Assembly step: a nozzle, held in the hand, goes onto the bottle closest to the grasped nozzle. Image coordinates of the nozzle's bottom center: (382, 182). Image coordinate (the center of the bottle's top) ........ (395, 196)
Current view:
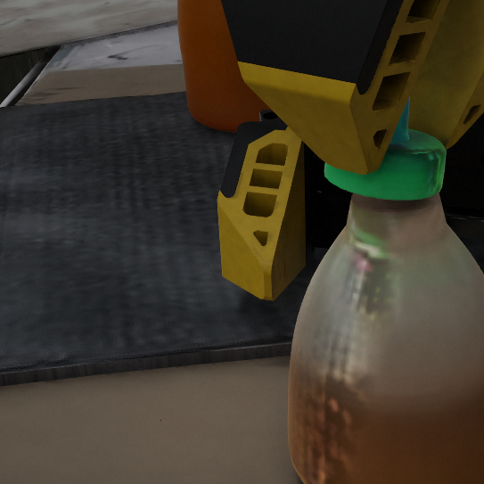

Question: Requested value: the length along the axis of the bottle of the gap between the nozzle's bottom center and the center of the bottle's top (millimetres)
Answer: 5
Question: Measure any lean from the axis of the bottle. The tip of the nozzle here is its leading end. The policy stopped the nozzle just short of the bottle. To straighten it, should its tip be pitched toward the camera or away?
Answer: Its tip should be pitched away from the camera.
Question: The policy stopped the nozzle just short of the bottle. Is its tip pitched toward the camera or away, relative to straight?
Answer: Its tip is pitched toward the camera.
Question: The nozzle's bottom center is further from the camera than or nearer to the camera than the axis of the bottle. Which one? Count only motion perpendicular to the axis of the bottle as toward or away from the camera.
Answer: nearer
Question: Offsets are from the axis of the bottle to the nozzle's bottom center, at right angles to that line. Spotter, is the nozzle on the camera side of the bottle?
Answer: Yes
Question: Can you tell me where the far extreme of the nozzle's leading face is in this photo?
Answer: (381, 165)
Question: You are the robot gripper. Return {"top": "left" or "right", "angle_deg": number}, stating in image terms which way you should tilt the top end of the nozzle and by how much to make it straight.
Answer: {"top": "left", "angle_deg": 9}
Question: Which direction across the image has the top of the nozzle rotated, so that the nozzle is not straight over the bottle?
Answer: Right
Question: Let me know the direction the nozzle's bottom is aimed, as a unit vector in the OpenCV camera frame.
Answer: [-0.09, 0.94, 0.32]
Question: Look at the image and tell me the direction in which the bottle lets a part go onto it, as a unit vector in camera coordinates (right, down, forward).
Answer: [0.08, 0.92, 0.39]
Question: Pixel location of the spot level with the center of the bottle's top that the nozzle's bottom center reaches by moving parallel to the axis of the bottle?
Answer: (382, 199)
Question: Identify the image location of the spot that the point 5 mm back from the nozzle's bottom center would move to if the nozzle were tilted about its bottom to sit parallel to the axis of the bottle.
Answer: (381, 164)
